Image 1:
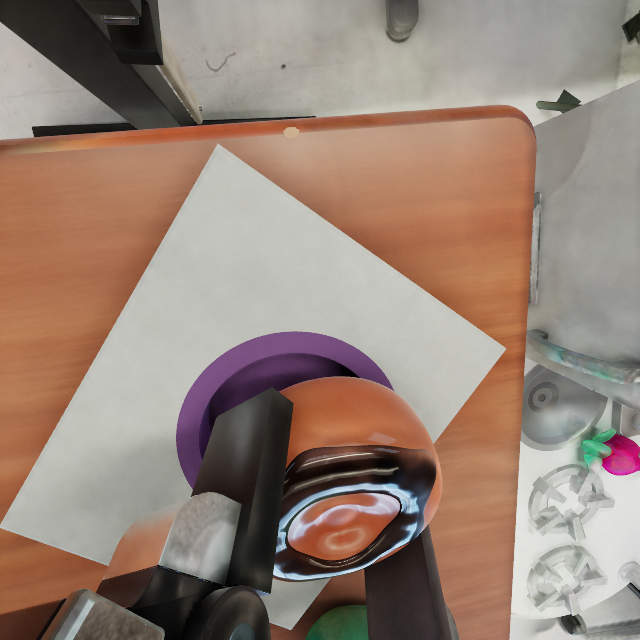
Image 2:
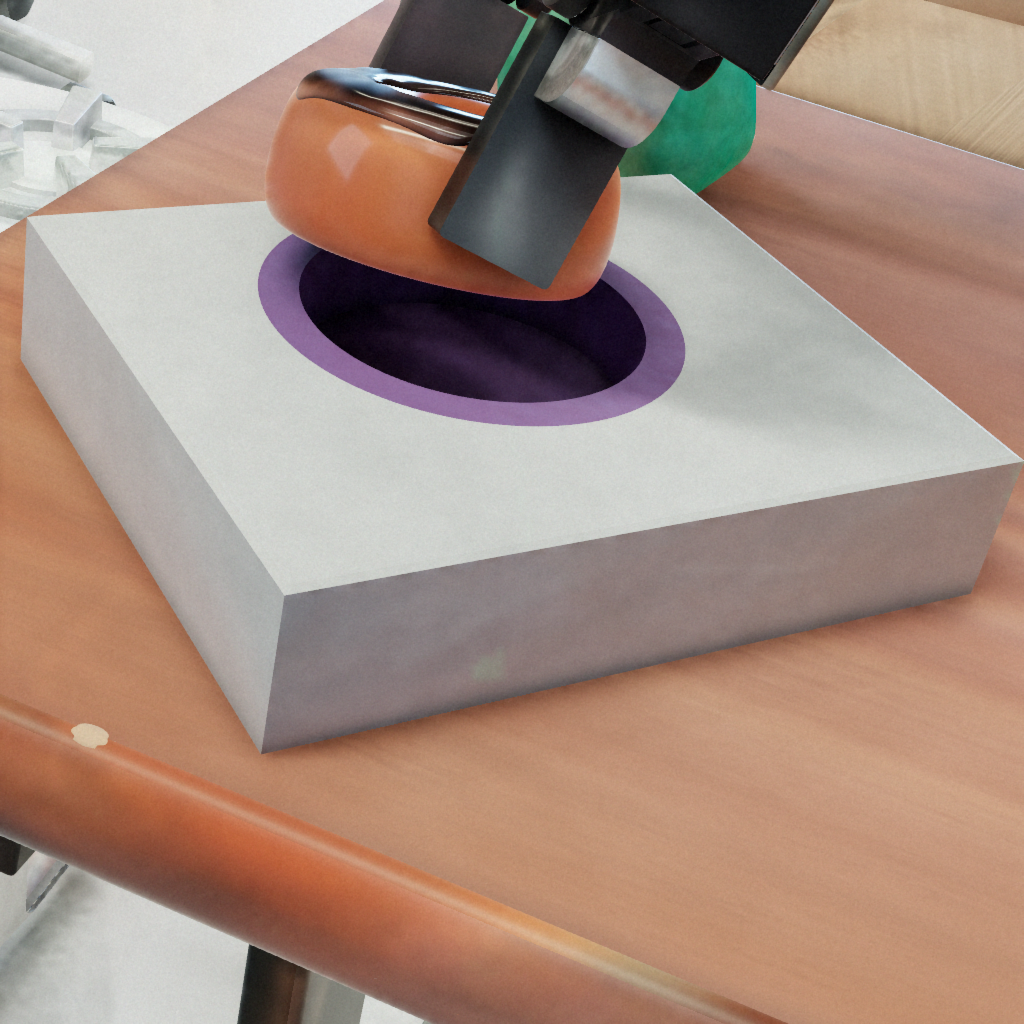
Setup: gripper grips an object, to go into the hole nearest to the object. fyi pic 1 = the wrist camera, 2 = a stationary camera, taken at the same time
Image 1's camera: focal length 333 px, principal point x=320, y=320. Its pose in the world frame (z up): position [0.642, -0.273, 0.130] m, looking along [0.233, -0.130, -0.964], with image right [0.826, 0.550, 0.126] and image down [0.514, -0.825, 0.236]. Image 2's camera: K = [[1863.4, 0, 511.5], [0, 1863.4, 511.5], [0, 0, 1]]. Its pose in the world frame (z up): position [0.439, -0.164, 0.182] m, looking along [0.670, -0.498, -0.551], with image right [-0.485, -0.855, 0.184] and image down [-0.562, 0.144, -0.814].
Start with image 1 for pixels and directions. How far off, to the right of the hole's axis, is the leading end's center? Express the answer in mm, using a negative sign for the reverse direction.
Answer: 9.6
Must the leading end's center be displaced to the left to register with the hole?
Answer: Yes
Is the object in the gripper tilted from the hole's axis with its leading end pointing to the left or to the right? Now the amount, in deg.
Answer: Left, 1°
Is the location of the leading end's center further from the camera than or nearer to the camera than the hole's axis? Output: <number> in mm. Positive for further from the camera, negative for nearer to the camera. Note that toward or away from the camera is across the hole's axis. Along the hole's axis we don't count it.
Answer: -1.2
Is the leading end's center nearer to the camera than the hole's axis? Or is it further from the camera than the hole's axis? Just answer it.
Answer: Nearer
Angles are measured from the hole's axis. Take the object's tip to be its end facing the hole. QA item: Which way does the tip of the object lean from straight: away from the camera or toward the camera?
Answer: The tip leans 16° toward the camera.
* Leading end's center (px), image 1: x=324, y=446
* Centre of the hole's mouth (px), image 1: x=293, y=439
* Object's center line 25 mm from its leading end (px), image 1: x=342, y=526
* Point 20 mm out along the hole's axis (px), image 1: x=297, y=480
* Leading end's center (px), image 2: x=429, y=251
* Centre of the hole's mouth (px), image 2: x=474, y=308
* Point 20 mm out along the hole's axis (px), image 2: x=494, y=205
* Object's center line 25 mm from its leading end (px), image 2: x=463, y=110
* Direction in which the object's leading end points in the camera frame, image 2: [-0.25, 0.92, 0.30]
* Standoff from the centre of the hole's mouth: 8.4 mm
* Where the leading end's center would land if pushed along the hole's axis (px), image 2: x=421, y=294
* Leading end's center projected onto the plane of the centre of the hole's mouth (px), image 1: x=320, y=431
